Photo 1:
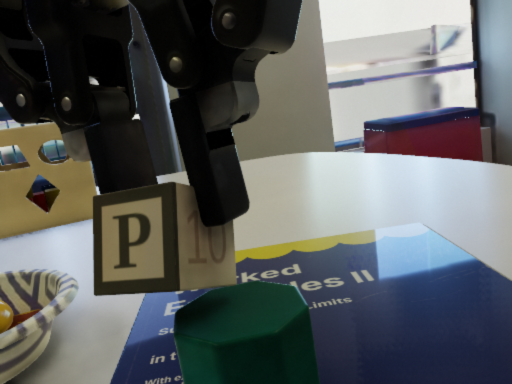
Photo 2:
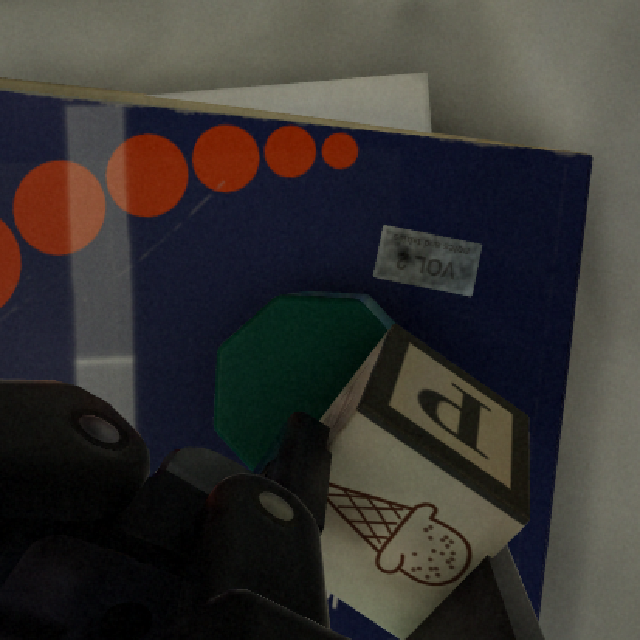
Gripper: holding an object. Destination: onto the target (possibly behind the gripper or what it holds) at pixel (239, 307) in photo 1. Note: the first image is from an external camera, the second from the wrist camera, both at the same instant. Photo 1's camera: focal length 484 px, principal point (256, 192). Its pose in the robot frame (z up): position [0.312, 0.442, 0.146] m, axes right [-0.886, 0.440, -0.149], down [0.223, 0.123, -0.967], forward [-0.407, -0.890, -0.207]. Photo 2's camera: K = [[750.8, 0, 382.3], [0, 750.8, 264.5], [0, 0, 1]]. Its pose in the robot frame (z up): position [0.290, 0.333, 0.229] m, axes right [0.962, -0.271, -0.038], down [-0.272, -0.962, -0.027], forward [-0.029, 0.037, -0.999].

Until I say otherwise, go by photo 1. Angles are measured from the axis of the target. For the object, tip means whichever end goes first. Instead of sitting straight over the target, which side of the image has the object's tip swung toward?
Left

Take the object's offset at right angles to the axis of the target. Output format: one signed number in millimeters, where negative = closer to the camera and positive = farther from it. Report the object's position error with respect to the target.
4.7

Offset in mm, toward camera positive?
-4.7 mm

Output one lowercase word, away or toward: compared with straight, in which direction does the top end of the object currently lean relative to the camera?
away

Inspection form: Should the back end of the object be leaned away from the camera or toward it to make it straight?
The back end should be leaned 20.8° toward the camera.

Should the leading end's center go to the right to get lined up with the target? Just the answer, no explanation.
Yes

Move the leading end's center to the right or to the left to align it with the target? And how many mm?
Right, 19.2 mm
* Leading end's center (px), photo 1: (168, 290)
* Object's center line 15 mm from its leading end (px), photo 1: (167, 239)
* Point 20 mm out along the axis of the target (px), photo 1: (228, 242)
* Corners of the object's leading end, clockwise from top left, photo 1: (92, 296), (162, 289), (237, 285), (176, 291)
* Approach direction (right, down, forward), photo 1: [0.15, 0.97, 0.21]
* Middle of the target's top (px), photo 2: (313, 395)
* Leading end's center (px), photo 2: (412, 428)
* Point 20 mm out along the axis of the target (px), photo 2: (297, 412)
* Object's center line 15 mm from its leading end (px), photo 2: (399, 477)
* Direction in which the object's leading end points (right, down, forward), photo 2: [0.18, -0.33, 0.93]
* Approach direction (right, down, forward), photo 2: [0.04, 0.03, 1.00]
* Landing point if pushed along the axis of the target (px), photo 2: (412, 420)
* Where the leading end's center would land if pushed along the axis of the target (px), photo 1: (173, 314)
